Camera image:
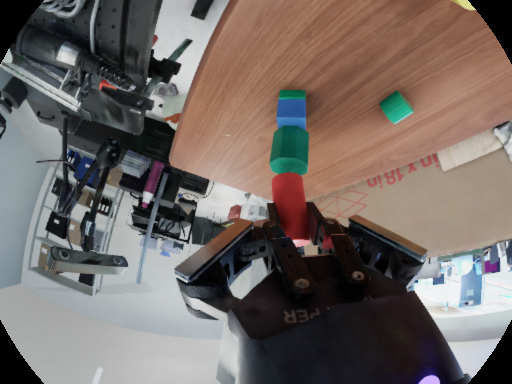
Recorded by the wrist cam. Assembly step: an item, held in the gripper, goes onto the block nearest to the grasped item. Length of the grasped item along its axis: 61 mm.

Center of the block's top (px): (288, 168)
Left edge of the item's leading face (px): (271, 181)
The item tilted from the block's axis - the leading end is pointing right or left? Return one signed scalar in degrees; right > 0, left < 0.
-9
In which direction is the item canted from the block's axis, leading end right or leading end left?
Left
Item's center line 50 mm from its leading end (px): (291, 231)
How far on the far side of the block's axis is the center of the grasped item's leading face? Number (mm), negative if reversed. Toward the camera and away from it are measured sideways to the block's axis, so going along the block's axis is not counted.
-1
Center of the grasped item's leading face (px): (287, 180)
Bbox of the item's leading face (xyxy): [271, 171, 302, 188]
